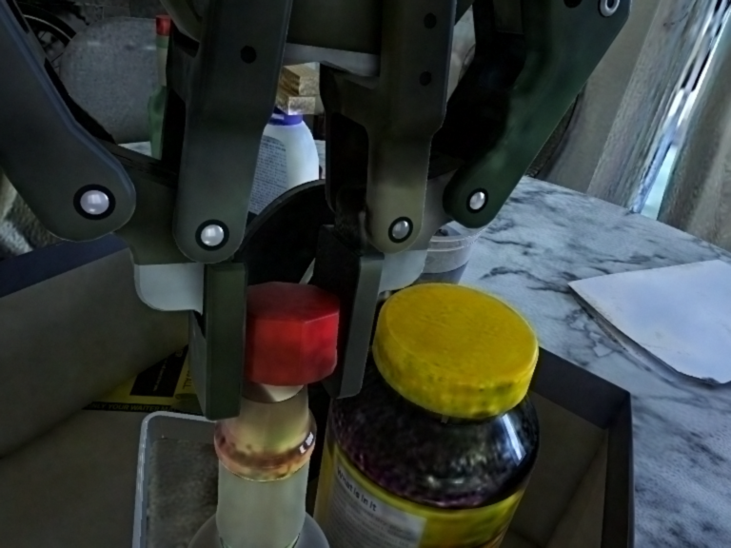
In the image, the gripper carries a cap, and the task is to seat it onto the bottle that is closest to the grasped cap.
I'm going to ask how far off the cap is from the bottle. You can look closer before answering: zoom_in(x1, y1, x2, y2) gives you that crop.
zoom_in(170, 220, 400, 450)
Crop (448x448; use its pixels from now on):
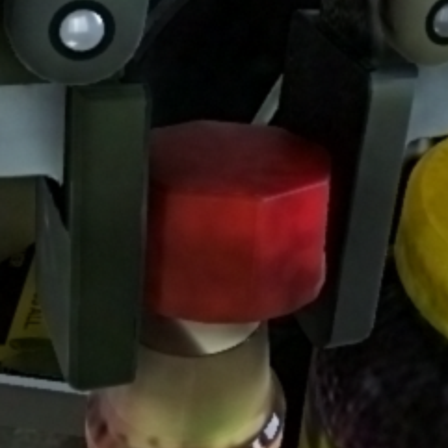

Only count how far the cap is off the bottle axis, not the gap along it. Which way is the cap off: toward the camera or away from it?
Toward the camera, 4.3 mm.

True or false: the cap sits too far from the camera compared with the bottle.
False

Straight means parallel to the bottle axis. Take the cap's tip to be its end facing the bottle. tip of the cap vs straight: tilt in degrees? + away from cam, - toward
-15°

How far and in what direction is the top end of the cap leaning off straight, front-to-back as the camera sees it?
15° away from the camera
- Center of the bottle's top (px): [193, 303]
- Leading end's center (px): [220, 271]
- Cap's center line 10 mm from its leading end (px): [225, 192]
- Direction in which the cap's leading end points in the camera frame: [-0.09, 0.95, 0.29]
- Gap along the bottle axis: 9.2 mm
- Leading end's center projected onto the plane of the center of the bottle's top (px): [216, 329]
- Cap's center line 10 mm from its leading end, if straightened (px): [225, 204]
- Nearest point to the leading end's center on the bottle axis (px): [196, 246]
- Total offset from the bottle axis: 5.3 mm
